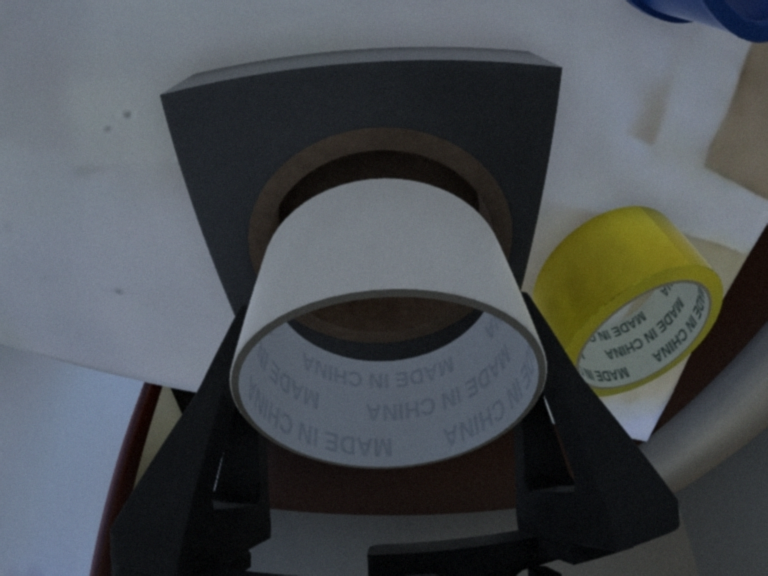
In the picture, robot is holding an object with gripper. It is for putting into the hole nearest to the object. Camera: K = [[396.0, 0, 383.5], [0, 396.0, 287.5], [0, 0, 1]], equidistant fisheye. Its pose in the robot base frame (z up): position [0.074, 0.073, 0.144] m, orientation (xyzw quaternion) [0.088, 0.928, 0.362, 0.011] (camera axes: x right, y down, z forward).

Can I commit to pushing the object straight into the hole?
Yes. It's lined up and straight, so guide it straight in.

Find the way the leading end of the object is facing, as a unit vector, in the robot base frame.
[0.00, 0.02, -1.00]

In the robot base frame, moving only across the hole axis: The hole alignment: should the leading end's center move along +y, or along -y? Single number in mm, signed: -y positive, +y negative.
0.6

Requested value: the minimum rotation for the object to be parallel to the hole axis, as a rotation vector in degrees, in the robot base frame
[-1, 0, 0]
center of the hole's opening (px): (381, 256)
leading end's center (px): (383, 289)
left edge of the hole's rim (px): (271, 264)
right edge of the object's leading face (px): (502, 282)
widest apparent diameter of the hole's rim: 224 px
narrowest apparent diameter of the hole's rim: 181 px
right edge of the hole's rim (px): (492, 250)
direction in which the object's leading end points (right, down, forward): [-0.04, -0.66, 0.75]
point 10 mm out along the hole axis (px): (382, 274)
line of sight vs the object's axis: 41°
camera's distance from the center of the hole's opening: 14.4 cm
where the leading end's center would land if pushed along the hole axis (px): (381, 257)
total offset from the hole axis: 0.6 mm
